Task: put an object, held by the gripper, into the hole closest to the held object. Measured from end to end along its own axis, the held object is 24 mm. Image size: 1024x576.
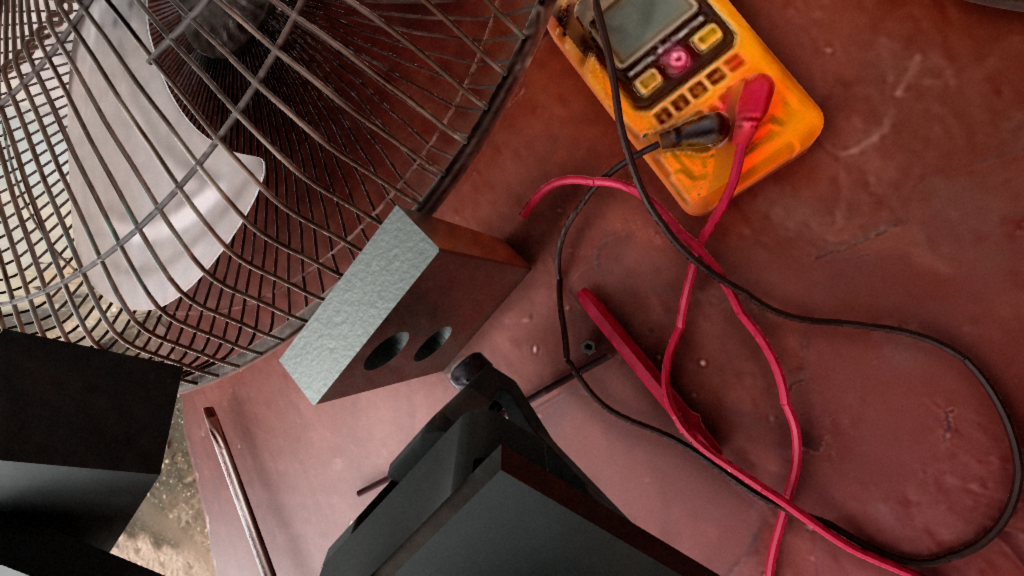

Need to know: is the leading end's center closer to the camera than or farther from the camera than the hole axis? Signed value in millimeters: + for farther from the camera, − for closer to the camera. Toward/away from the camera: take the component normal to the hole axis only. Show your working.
Leading end at (463,364), hole at (433,344)
Gap along the axis ≈ 11.8 mm
Pushed straight in, it lands at (444,343)
Its miss has a component of 6.9 px farther from the camera
Scale that way ≈ 0.76 px/mm
Offset = 6.9 / 0.76 = 9.1 mm
Answer: 9.1
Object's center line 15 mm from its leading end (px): (488,391)
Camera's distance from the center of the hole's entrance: 19.4 cm
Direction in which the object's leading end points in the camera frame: [-0.68, -0.68, 0.28]
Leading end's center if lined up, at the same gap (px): (452,366)
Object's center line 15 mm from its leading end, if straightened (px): (488,391)
